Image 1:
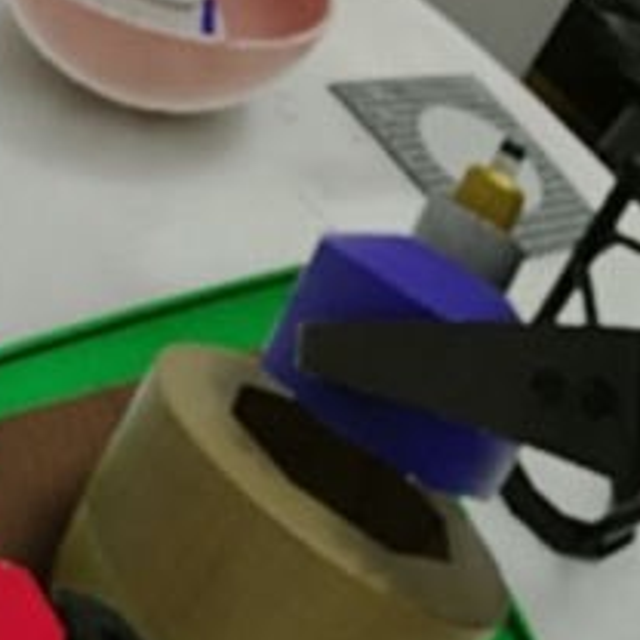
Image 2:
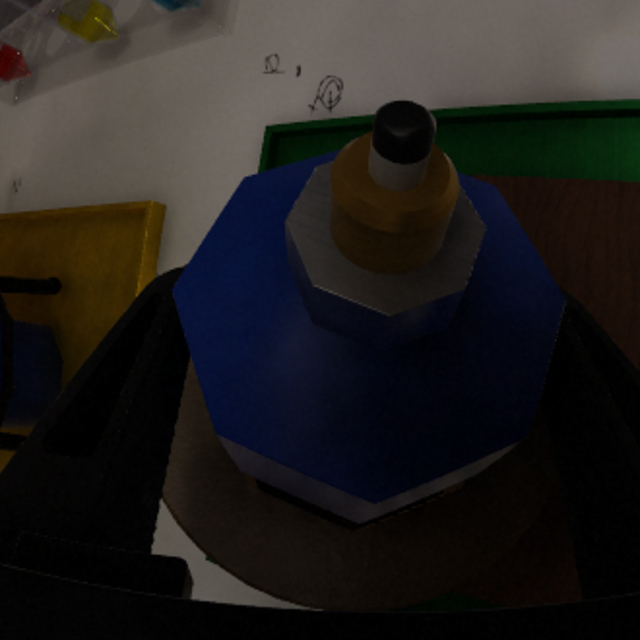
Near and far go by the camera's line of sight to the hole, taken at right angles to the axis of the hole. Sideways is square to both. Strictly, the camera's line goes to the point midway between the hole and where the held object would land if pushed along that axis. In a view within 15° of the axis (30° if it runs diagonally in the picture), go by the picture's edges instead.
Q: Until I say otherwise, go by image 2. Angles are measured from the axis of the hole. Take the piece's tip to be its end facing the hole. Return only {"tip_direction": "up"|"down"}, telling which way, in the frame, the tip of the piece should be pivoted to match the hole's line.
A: {"tip_direction": "up"}
